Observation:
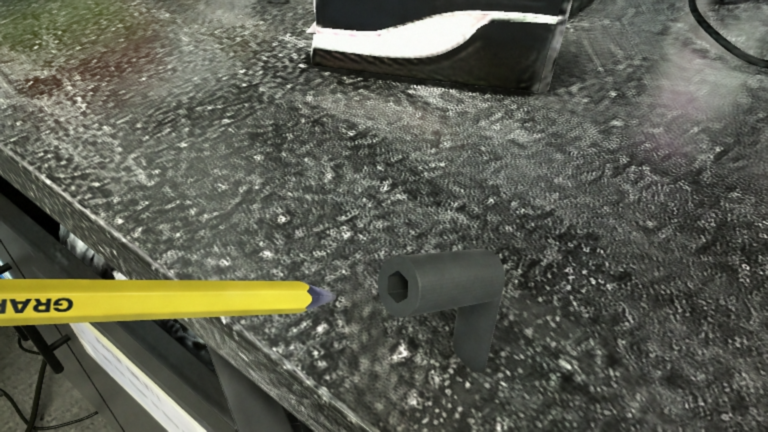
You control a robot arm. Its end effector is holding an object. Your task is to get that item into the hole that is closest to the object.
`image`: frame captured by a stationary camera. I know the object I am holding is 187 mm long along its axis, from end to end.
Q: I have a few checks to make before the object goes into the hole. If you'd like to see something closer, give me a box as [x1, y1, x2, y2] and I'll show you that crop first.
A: [240, 170, 500, 430]
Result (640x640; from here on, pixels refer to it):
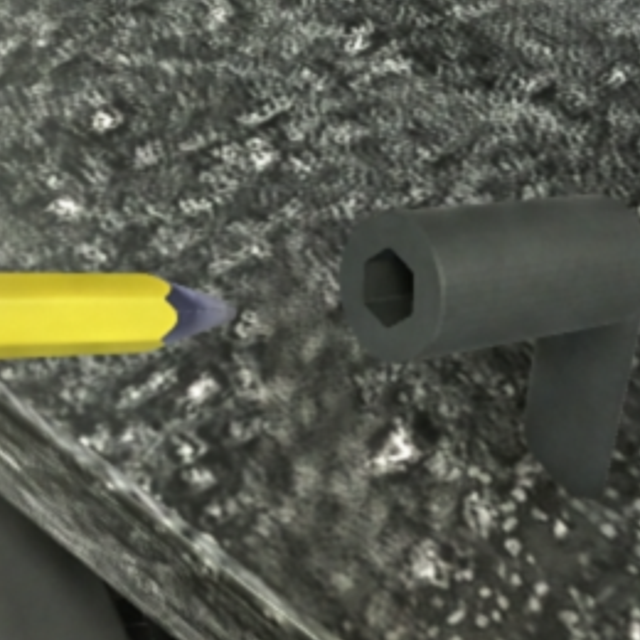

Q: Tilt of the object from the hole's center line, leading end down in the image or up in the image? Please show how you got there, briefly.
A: Leading end at x=233, y=311
20 mm back along its center line: x=68, y=314
If it were straight, that would be at x=60, y=335
The difference has a component of 20.0 px up in the image
At about 10.91 px/mm, that's 20.0 / 10.91 = 1.8 mm
Its tail end leans asin(1.8 / 20) = 5° that way, so its leading end points down in the image
Final answer: Down

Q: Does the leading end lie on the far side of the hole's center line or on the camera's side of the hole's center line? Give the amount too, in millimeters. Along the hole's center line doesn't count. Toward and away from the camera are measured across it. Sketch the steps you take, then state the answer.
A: Leading end at x=233, y=311, hole at x=387, y=288
Gap along the axis ≈ 17.4 mm
Pushed straight in, it lands at x=359, y=293
Its miss has a component of 28.9 px away from the camera
Scale that way ≈ 6.08 px/mm
Offset = 28.9 / 6.08 = 4.8 mm
Final answer: Far side, 4.8 mm

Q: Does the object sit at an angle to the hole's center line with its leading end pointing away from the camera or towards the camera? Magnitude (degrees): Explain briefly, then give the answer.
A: If it were straight, the object would be seen about 54° from end-on
It's seen about 49° from end-on
Its tail end leans 54 - 49 = 5° towards the camera, so its leading end points away from the camera
Final answer: Away, 5°

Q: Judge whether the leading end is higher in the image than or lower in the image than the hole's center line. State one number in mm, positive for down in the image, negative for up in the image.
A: 0.2

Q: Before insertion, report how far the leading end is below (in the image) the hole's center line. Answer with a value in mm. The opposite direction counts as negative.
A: 0.2
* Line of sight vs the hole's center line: 47°
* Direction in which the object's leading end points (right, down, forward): [0.70, 0.09, 0.71]
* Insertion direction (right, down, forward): [0.75, -0.01, 0.67]
